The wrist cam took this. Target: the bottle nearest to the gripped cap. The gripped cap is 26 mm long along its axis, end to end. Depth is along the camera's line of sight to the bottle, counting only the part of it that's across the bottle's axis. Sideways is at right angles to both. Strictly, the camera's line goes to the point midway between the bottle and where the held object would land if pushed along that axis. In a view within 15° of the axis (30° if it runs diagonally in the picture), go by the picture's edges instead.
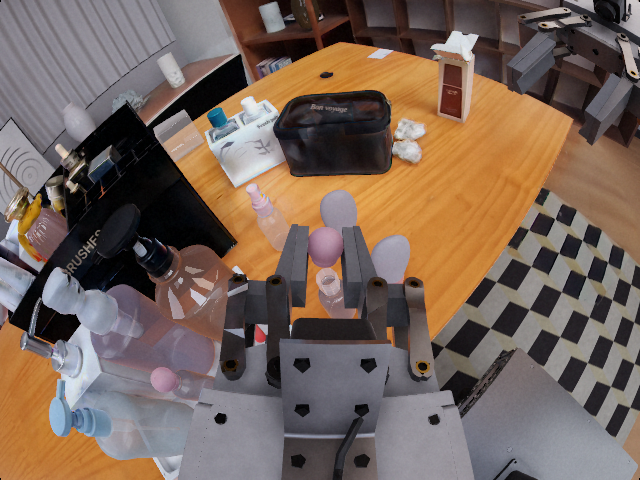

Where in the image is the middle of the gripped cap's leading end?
(324, 257)
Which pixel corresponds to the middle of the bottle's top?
(325, 276)
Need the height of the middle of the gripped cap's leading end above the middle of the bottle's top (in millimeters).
36.6 mm
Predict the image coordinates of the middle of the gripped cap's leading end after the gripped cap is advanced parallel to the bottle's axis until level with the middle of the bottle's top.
(333, 278)
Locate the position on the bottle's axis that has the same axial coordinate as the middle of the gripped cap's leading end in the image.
(315, 255)
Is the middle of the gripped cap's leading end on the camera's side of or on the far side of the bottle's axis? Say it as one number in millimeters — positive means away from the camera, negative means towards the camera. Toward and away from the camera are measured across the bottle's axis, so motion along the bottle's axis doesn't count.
-4.3
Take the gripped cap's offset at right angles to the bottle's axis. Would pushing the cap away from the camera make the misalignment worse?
No
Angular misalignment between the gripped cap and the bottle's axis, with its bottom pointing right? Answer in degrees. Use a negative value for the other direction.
-16
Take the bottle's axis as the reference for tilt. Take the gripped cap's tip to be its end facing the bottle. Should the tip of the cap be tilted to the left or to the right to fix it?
The tip should be tilted to the right.
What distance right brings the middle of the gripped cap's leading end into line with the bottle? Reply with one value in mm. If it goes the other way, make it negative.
-5.4
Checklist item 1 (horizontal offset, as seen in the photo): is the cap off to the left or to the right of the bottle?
Right
